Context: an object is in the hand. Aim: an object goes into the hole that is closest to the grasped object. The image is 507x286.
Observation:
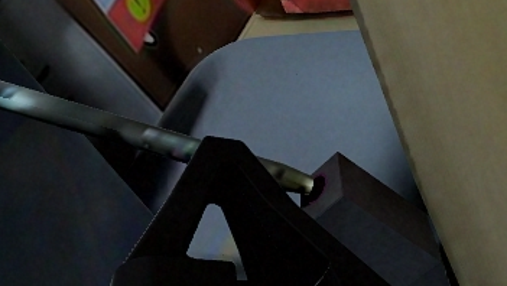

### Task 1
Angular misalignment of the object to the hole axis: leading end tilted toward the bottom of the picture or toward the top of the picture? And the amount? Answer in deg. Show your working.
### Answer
Leading end at [310, 185]
50 mm back along its center line: [173, 145]
If it were straight, that would be at [195, 108]
The difference has a component of 44.7 px toward the bottom of the picture
At about 3.08 px/mm, that's 44.7 / 3.08 = 14.5 mm
Its rear end leans asin(14.5 / 50) = 17° that way, so its leading end points toward the top of the picture
=> up, 17°
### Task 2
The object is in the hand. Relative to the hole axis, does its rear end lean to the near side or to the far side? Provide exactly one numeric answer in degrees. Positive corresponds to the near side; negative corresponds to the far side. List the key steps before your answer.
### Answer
If it were straight, the object would be seen about 62° from end-on
It's seen about 74° from end-on
Its rear end leans 74 - 62 = 12° to the far side, so its leading end points to the near side
=> -12
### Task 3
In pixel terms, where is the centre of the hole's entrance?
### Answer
[315, 188]
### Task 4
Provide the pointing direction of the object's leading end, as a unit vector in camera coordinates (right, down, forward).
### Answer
[0.95, 0.31, 0.11]
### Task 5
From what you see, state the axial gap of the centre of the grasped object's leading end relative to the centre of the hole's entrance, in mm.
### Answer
4.1 mm
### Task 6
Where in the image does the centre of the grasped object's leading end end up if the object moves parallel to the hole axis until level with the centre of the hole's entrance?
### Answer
[319, 191]
